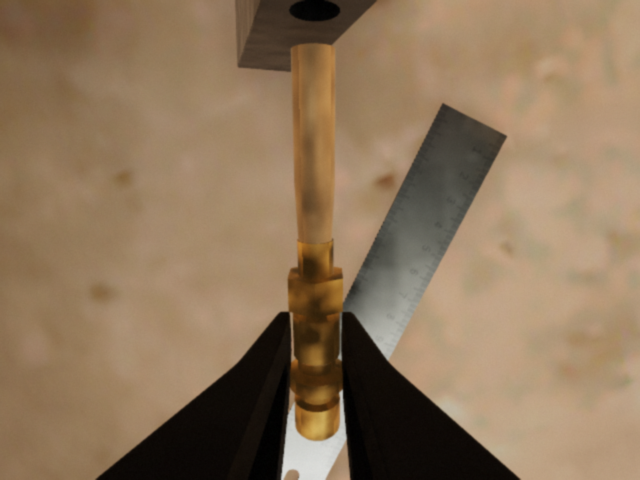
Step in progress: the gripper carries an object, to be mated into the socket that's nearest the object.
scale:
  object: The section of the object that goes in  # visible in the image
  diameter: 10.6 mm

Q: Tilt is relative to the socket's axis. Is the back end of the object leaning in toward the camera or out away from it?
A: away
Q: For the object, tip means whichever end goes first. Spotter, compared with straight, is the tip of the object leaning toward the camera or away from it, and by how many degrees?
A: Toward the camera, 5°
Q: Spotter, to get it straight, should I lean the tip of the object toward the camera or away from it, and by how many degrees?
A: Away from the camera, 5°
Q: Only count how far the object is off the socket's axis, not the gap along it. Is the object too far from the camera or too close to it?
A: Too far from the camera, by 2.8 mm.
